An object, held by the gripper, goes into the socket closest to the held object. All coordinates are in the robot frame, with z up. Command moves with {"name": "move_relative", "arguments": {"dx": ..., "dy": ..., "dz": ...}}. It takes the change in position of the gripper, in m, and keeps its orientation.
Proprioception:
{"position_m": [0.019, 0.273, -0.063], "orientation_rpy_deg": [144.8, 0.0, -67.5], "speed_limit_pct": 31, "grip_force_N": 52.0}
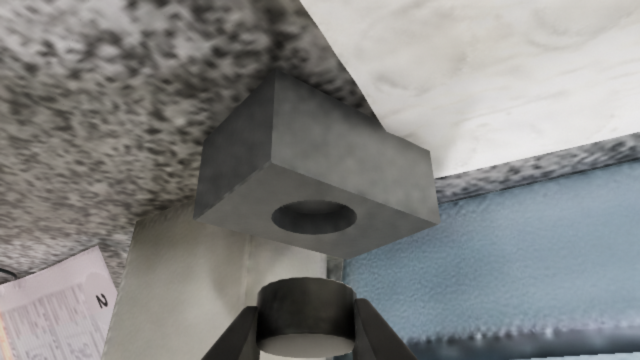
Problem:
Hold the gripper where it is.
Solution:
{"name": "move_relative", "arguments": {"dx": 0.000, "dy": 0.000, "dz": 0.000}}
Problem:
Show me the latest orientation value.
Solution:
[144.8, 0.0, -67.5]
